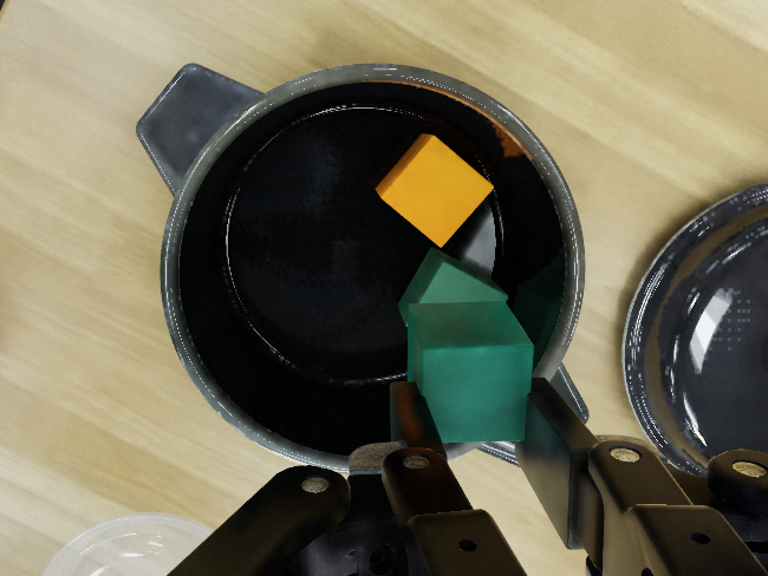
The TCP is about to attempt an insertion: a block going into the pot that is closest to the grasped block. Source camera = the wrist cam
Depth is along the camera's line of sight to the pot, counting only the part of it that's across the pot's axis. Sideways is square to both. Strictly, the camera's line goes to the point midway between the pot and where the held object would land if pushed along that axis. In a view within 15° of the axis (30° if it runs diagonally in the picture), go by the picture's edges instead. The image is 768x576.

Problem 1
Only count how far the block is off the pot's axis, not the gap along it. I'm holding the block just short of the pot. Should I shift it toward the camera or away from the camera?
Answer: I should shift it toward the camera.
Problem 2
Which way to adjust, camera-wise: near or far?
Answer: Near.
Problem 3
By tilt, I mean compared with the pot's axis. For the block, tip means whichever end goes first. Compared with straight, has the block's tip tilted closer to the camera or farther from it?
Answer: Closer to the camera.
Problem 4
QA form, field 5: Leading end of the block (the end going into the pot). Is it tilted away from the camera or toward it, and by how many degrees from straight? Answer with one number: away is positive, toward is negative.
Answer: -8°
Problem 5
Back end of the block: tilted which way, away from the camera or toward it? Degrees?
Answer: Away from the camera, 8°
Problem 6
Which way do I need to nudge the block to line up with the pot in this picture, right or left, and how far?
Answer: Left, 13.8 mm
